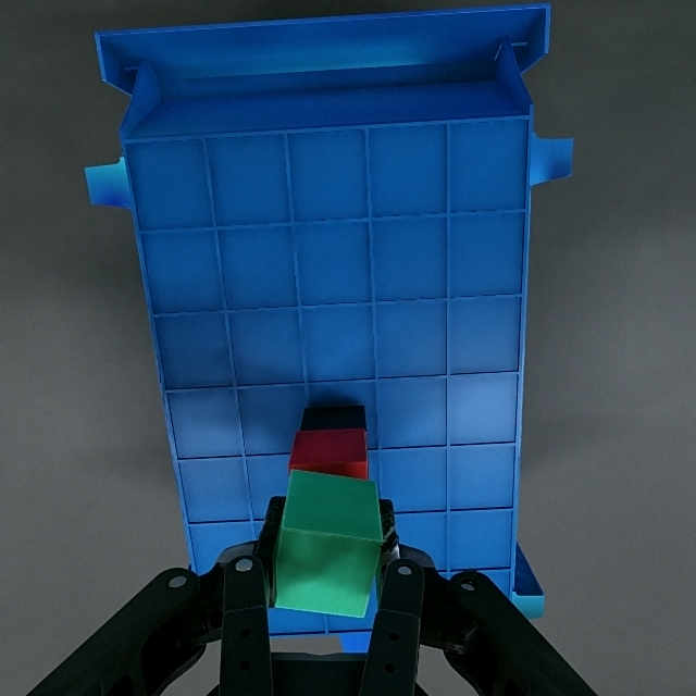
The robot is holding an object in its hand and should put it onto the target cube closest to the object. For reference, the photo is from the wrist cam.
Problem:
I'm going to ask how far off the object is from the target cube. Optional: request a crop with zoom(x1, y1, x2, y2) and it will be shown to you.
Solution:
zoom(240, 400, 450, 610)
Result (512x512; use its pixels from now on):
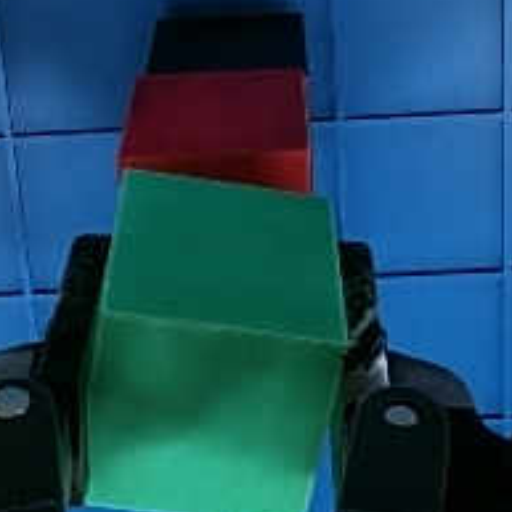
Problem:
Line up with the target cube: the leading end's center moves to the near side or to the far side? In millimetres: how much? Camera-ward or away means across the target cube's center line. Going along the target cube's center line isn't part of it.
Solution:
far side, 4.3 mm
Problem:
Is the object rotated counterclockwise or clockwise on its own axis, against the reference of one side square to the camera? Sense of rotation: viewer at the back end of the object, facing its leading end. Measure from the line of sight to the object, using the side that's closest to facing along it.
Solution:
clockwise
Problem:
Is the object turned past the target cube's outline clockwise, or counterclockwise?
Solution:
clockwise
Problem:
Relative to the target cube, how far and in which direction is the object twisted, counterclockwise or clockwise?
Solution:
It's twisted 13° clockwise.
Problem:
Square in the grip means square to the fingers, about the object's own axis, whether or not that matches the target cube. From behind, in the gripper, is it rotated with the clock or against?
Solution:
with
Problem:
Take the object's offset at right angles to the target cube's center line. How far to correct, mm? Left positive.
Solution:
-0.8 mm
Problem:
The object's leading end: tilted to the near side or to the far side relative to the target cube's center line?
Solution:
near side
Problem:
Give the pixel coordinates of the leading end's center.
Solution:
(211, 267)
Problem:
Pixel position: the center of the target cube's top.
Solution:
(218, 239)
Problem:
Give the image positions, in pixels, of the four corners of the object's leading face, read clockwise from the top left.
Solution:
(124, 166), (332, 196), (293, 362), (96, 336)
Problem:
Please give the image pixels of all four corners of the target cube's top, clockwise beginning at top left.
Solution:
(114, 157), (310, 148), (317, 318), (130, 326)
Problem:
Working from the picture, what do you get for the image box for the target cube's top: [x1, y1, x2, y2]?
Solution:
[114, 148, 317, 326]
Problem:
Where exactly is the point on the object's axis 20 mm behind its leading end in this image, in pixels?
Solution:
(208, 352)
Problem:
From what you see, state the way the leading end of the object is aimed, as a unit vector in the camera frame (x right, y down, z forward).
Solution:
[-0.01, -0.33, 0.94]
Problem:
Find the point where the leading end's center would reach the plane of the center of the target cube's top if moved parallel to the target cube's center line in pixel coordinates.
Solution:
(215, 218)
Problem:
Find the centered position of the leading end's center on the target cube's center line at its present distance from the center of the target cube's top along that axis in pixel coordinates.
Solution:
(215, 289)
